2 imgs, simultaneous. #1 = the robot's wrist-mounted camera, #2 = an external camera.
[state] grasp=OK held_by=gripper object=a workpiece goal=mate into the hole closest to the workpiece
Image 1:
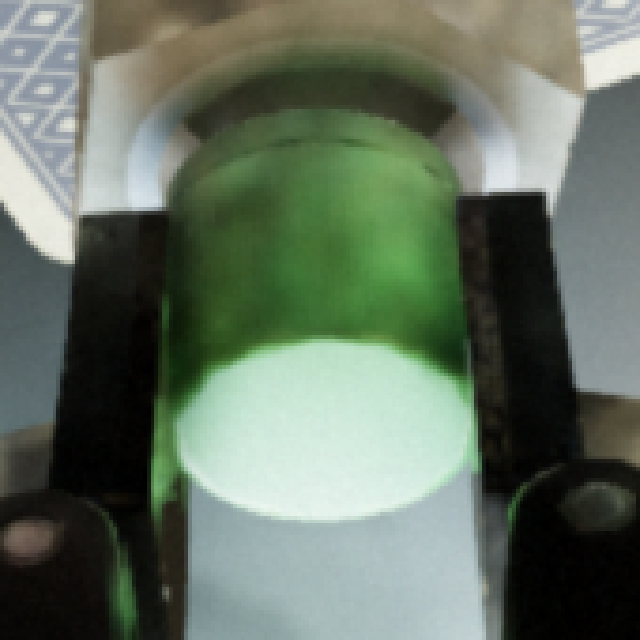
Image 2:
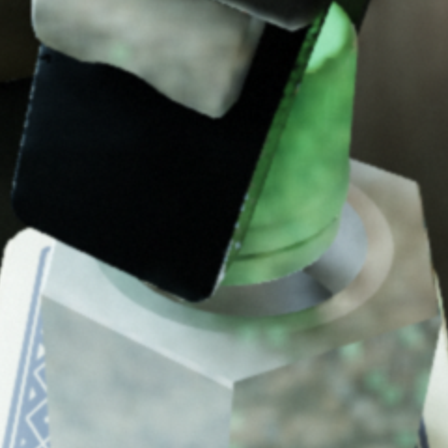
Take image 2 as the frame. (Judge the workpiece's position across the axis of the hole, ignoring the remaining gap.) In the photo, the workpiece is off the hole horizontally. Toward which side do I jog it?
The right side
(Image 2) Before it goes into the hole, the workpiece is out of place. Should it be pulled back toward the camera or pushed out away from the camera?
Pulled back
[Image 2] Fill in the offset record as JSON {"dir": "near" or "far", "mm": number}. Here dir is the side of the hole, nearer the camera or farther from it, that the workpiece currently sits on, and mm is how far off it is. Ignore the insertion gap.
{"dir": "far", "mm": 1.5}
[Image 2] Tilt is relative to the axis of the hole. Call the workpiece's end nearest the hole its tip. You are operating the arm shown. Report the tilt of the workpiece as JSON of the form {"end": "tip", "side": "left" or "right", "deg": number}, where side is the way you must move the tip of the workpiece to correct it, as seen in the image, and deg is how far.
{"end": "tip", "side": "left", "deg": 2}
